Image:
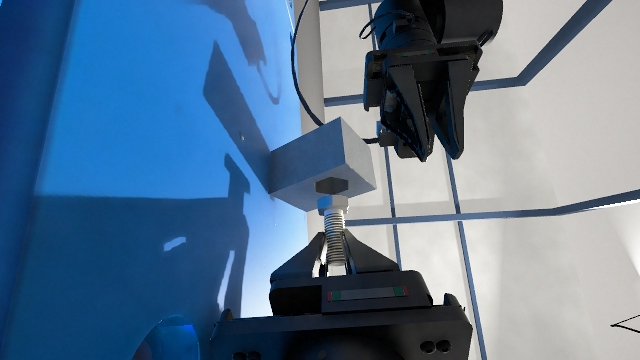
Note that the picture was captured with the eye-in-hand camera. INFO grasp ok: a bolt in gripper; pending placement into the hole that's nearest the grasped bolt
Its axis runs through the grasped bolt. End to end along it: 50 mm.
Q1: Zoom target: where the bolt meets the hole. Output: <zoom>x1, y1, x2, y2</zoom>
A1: <zoom>230, 120, 380, 270</zoom>
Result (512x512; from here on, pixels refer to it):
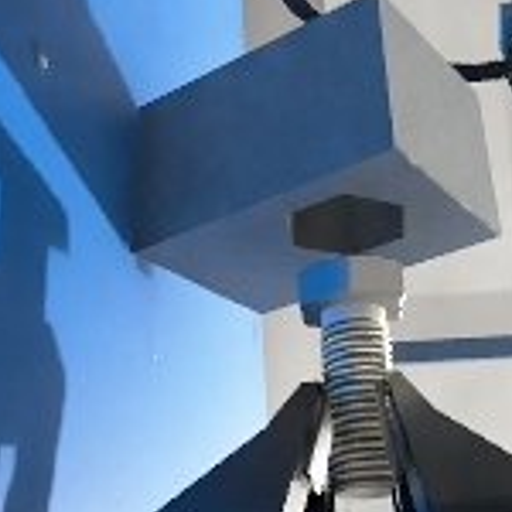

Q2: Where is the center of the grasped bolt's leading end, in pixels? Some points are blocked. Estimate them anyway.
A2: [350, 273]

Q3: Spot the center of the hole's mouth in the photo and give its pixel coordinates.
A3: [346, 226]

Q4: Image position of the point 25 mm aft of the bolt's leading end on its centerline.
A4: [357, 376]

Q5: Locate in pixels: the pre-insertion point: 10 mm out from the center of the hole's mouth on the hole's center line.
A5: [349, 264]

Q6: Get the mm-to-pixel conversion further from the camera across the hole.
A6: 2.0

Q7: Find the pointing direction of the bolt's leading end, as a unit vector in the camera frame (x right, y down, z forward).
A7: [-0.04, -0.88, 0.47]

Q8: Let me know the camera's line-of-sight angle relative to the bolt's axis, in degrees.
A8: 66

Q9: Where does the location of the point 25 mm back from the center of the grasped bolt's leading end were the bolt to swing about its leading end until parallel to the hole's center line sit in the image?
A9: [358, 375]

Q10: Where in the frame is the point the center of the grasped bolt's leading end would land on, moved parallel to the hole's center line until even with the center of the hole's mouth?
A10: [347, 231]

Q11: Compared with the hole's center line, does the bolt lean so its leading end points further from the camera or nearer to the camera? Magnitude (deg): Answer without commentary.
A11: 1 degree nearer

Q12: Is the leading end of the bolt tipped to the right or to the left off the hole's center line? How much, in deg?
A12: 0 degrees

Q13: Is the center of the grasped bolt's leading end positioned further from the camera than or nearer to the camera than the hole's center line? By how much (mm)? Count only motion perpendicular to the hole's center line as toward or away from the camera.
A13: 2.6 mm further

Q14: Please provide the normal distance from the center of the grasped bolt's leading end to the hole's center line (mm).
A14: 2.6
